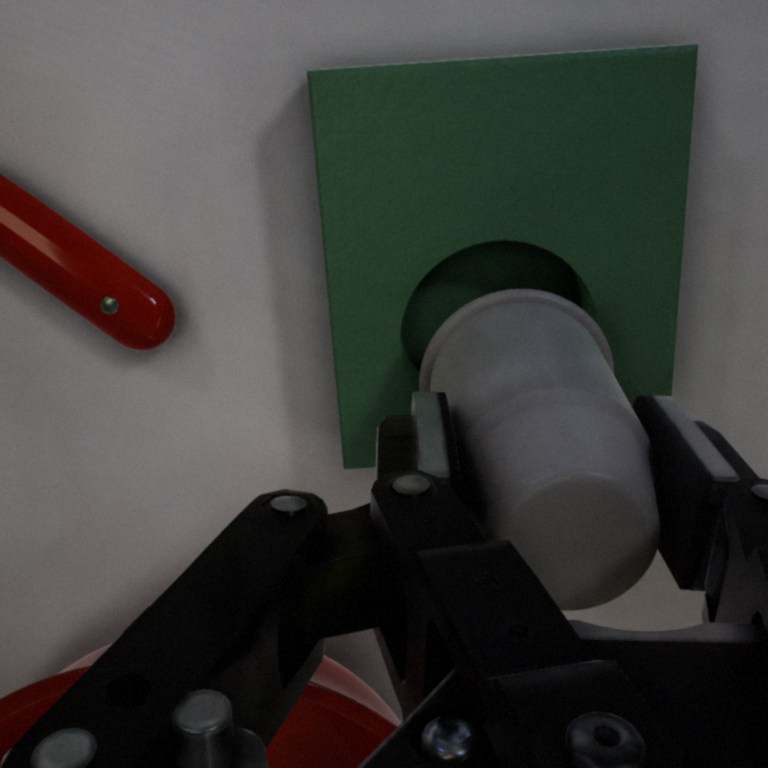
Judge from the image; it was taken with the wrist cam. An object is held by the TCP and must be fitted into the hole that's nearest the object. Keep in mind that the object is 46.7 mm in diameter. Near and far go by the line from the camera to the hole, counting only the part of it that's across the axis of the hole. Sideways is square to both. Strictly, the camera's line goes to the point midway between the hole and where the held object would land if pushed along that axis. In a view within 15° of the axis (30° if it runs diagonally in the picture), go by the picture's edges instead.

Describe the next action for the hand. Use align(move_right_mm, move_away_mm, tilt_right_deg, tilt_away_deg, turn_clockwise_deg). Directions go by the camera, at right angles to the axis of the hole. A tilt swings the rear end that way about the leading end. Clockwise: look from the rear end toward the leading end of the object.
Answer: align(0.1, -7.4, 1, 0, 0)
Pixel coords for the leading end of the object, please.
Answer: (514, 378)
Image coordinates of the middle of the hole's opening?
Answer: (498, 338)
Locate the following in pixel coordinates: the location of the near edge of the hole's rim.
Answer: (462, 249)
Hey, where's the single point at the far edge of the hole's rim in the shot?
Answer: (532, 419)
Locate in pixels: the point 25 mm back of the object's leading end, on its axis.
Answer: (530, 423)
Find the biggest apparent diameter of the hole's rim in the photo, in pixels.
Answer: 199 px
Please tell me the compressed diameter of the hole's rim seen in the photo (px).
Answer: 183 px
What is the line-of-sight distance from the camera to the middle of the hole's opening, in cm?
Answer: 21.0 cm
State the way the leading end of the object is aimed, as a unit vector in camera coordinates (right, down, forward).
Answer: [0.01, -0.39, 0.92]
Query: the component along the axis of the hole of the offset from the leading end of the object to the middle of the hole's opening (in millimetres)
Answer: 11 mm
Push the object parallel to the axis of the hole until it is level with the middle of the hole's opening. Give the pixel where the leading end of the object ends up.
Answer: (508, 363)
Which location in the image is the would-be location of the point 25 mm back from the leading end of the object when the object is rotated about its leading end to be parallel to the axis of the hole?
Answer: (532, 422)
